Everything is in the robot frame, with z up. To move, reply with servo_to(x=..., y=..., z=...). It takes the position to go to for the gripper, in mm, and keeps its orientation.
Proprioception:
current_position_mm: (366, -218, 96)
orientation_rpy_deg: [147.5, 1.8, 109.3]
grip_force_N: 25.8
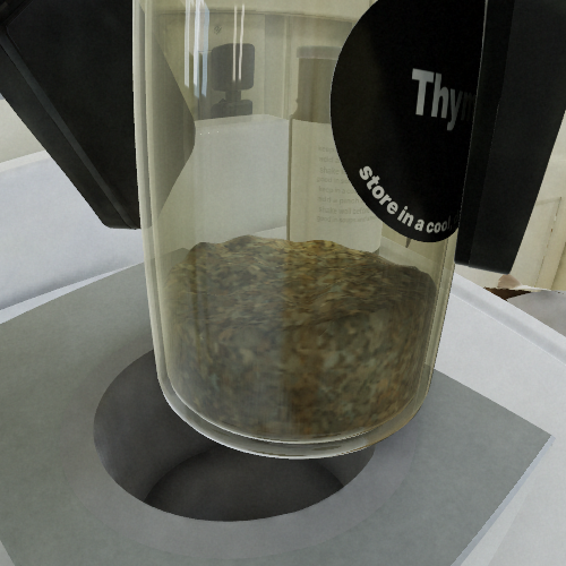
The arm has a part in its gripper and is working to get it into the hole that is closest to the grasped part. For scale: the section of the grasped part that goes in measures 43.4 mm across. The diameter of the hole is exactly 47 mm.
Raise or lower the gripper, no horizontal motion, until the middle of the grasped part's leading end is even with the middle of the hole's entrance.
servo_to(x=366, y=-218, z=94)
